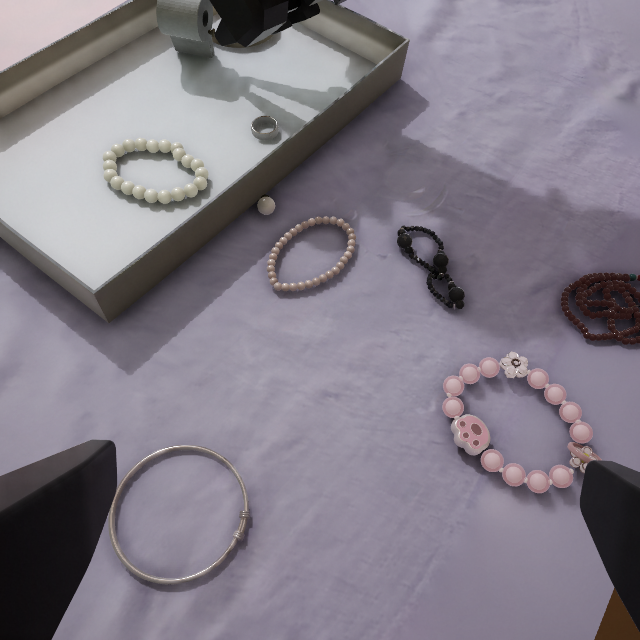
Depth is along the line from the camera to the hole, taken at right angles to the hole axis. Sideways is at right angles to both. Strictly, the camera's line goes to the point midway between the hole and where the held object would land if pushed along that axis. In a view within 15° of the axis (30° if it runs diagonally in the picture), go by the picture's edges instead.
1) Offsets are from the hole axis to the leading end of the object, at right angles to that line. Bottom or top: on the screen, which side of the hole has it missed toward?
bottom
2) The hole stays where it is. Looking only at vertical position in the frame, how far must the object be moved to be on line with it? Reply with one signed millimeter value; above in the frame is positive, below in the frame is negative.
+9.4 mm
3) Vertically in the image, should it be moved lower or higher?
Higher
